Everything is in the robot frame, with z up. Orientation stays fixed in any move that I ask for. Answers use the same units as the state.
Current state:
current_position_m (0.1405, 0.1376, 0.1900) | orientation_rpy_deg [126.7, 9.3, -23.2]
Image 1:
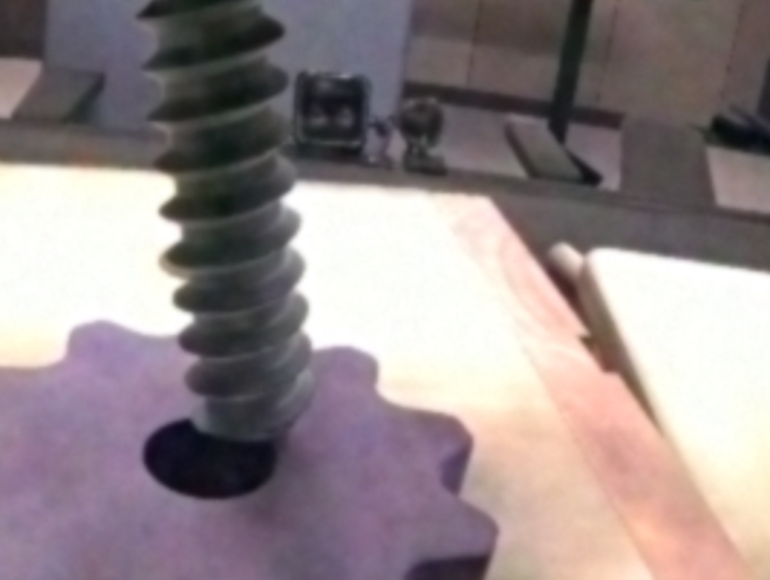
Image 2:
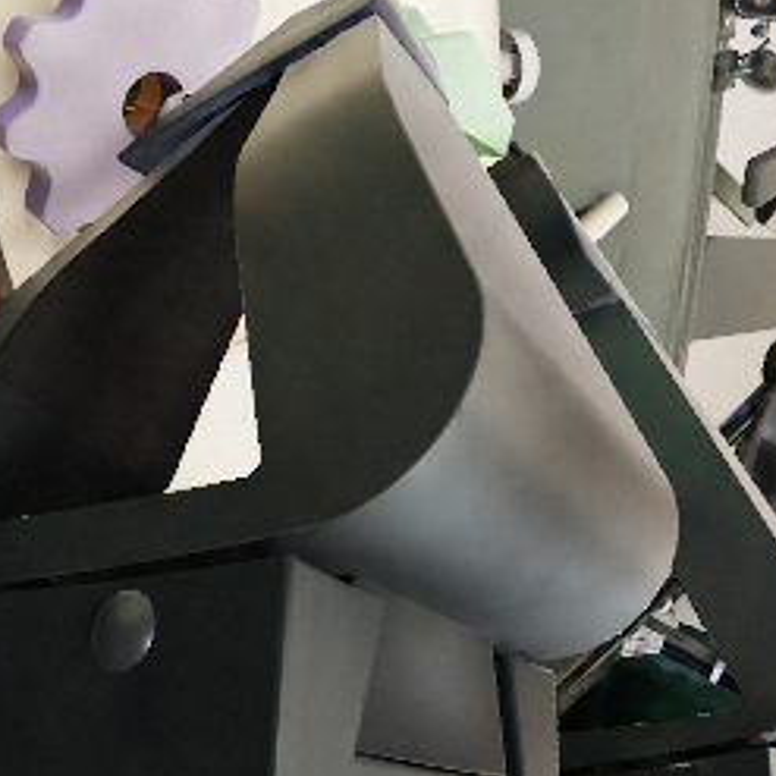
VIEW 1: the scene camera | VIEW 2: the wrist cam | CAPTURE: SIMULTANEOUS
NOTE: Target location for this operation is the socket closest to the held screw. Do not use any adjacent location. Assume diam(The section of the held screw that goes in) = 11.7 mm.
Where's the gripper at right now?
(0.1405, 0.1376, 0.1900)
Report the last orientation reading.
[126.7, 9.3, -23.2]
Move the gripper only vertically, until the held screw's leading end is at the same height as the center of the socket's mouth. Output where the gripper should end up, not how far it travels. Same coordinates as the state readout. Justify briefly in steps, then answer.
Now at (0.1405, 0.1376, 0.1900)
Move by (0.0000, 0.0000, -0.0018)
x: 0.1405 + 0.0000 = 0.1405
y: 0.1376 + 0.0000 = 0.1376
z: 0.1900 - 0.0018 = 0.1882
Answer: (0.1405, 0.1376, 0.1882)
